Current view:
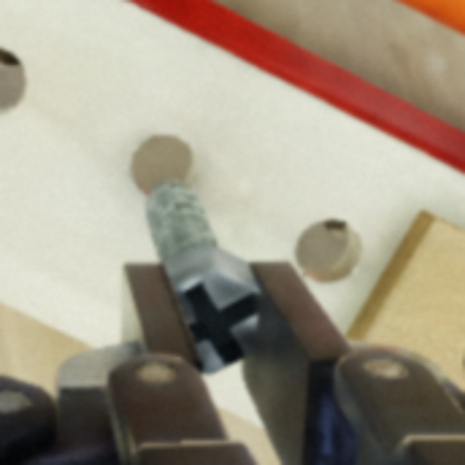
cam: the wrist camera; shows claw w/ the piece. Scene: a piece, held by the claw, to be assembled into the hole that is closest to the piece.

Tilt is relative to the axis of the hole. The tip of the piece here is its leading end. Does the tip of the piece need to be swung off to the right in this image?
Yes.
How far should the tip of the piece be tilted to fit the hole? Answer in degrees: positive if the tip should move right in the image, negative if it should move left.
+3°
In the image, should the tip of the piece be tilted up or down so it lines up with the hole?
down
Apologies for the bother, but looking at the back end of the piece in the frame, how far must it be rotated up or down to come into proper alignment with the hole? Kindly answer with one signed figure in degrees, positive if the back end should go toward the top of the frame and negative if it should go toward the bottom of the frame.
+12°
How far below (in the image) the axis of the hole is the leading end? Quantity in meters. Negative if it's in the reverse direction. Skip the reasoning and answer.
0.0034
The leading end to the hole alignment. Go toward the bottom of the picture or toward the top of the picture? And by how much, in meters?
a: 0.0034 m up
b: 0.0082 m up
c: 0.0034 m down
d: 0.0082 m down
a
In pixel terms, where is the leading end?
(167, 193)
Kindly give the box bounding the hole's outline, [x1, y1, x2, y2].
[131, 135, 197, 200]
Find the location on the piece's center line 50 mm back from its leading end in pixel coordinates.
(211, 320)
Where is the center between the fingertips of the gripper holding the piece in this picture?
(202, 318)
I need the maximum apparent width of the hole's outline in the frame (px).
67 px
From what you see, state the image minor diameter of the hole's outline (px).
64 px
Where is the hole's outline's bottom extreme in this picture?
(163, 200)
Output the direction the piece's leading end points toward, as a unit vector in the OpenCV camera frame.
[-0.04, -0.41, 0.91]
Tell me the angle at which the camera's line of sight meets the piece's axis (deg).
25 deg
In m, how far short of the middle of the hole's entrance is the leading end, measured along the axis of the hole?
Unclear when looking along the axis: probably 0.0000 to 0.0190 m. A side view would help.
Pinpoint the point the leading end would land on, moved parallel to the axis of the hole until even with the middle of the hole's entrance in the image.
(162, 183)
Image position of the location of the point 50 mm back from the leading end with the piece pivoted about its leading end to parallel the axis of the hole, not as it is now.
(199, 258)
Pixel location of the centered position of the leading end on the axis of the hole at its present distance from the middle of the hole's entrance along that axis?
(169, 177)
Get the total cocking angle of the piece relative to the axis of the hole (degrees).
12 deg
